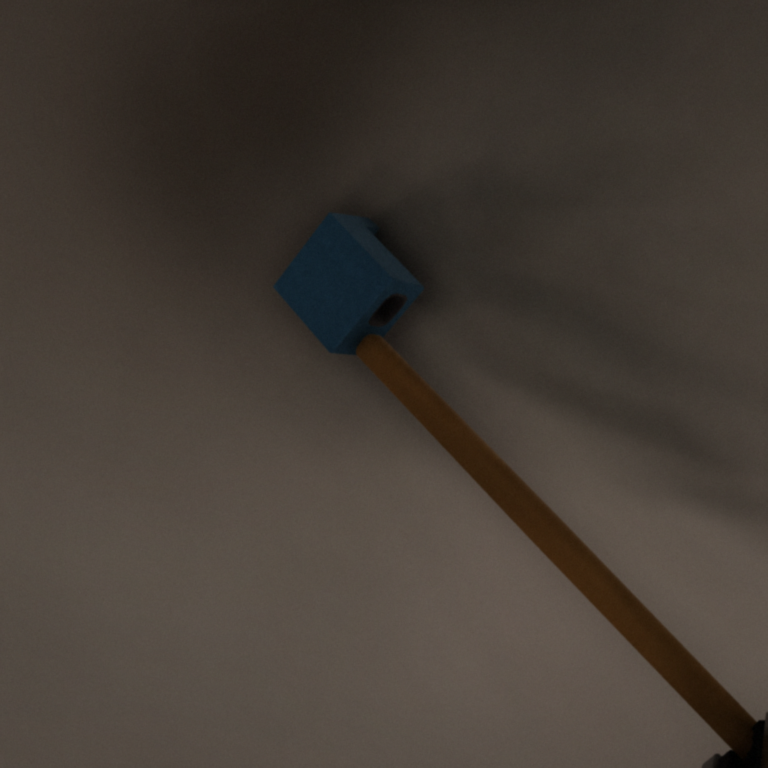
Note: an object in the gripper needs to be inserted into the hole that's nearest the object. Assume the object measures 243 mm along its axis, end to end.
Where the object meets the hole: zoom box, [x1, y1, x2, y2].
[250, 290, 450, 490]
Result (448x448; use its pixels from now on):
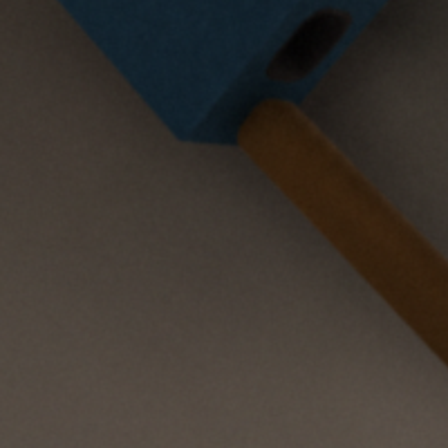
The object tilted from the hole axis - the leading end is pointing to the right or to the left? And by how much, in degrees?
2° left
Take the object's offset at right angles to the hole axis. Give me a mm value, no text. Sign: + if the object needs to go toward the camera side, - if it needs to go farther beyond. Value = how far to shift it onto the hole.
2.9
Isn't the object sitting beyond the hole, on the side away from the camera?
Yes
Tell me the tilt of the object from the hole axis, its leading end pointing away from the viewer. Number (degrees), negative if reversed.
+5
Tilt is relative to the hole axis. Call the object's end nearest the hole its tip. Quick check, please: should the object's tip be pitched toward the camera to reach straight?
Yes
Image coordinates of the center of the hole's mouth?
(309, 45)
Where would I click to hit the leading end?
(261, 119)
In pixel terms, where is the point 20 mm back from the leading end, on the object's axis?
(378, 241)
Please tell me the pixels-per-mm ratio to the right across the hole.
9.3
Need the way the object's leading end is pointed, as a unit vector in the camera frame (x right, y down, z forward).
[-0.62, -0.66, 0.43]
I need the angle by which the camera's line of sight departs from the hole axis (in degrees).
66
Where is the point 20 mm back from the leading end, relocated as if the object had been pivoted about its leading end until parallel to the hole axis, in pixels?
(377, 250)
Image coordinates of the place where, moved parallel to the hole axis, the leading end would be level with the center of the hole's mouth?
(254, 111)
